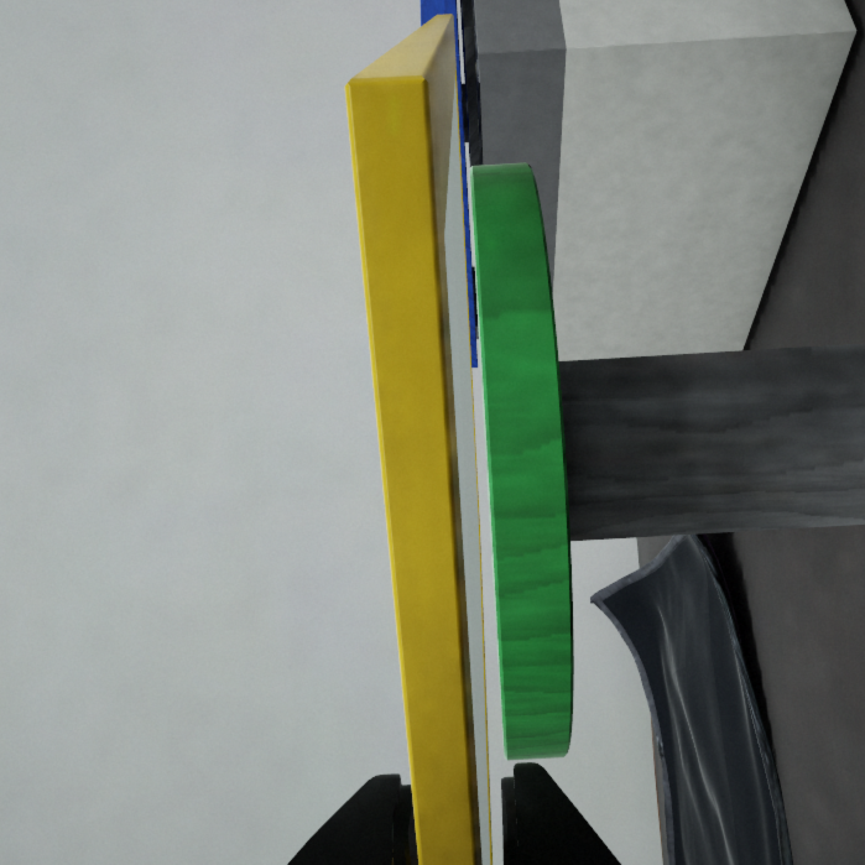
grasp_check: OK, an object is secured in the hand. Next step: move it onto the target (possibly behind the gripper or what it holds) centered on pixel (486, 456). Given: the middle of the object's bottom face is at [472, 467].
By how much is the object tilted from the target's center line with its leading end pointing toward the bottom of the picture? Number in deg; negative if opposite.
0.6

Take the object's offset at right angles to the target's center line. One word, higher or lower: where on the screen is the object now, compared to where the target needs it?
lower

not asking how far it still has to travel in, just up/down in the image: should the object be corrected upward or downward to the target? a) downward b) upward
b

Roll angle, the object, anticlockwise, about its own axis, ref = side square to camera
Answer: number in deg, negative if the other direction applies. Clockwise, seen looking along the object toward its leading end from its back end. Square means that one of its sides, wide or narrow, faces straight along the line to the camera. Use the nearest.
-27.2

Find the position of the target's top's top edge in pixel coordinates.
[469, 177]

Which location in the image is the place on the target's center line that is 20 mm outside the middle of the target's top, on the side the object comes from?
[329, 465]

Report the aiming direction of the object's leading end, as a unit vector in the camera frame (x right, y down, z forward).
[1.00, -0.05, -0.01]

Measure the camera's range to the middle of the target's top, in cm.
12.0 cm

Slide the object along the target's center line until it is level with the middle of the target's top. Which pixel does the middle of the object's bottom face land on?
[486, 466]
